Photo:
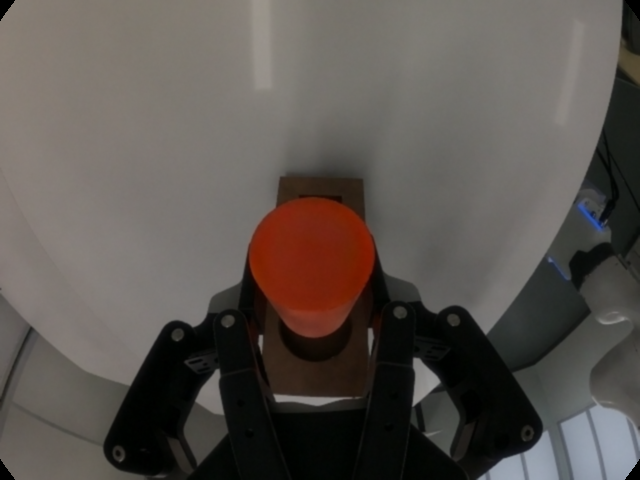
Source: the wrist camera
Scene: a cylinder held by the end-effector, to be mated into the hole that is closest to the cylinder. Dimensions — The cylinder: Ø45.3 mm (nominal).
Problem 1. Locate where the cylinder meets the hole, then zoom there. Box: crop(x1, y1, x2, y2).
crop(240, 200, 420, 380)
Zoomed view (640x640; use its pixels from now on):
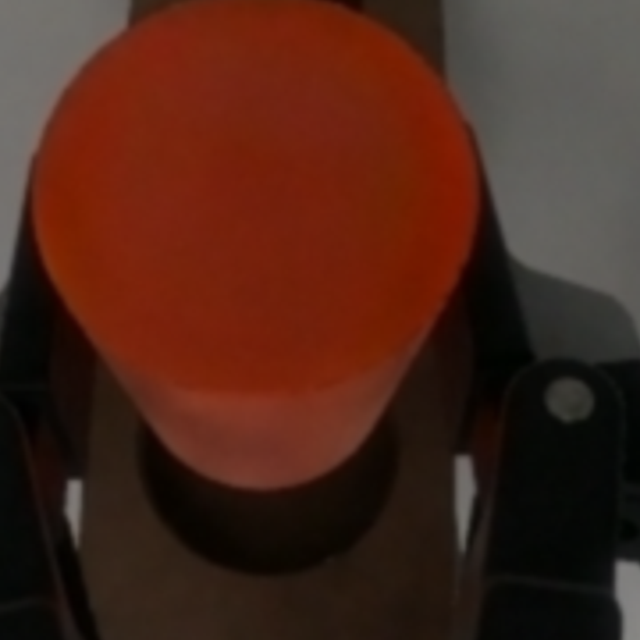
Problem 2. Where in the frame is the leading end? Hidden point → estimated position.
[262, 363]
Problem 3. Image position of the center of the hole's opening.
[267, 445]
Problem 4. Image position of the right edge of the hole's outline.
[400, 443]
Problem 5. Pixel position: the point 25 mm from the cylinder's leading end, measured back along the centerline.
[260, 325]
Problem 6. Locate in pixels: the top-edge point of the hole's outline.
[268, 317]
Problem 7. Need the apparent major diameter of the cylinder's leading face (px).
253
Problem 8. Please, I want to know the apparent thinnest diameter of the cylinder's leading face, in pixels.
242
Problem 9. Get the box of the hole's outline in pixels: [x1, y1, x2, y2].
[136, 317, 400, 575]
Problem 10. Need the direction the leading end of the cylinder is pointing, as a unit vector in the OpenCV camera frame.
[-0.01, 0.45, 0.89]
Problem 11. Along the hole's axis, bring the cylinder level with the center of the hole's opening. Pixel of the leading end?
[262, 366]
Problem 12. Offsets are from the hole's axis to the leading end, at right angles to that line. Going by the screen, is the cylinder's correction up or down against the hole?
The correction is down on the screen.
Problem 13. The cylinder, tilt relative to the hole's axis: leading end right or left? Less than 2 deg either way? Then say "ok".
ok
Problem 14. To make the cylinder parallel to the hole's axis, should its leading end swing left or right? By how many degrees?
1 deg right
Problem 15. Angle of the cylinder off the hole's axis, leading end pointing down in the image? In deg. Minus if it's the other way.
+3
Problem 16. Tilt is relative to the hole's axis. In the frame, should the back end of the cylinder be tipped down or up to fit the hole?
down
